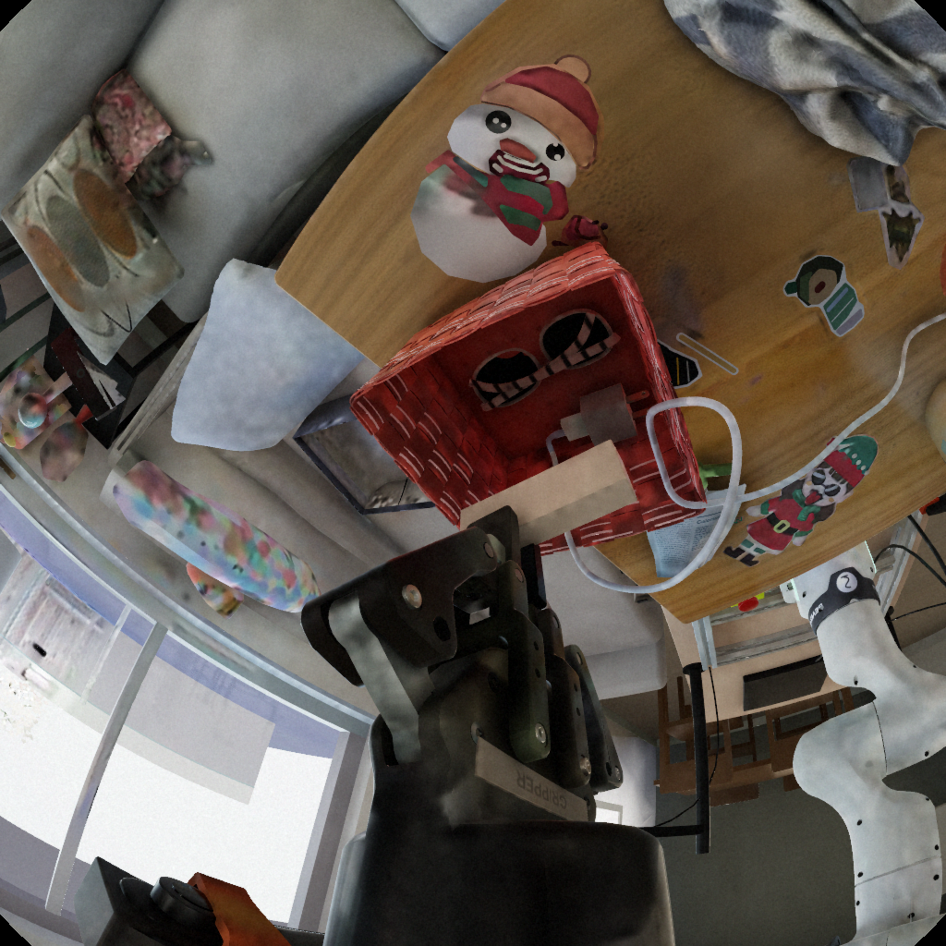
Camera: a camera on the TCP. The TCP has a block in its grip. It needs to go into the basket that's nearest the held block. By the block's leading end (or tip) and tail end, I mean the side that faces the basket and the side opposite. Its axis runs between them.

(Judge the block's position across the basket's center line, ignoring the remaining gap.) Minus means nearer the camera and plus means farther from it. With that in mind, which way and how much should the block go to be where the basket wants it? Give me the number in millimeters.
-9.1 mm

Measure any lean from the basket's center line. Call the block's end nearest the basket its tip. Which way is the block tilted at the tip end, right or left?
Left

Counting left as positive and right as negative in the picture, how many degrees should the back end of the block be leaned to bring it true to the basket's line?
9°
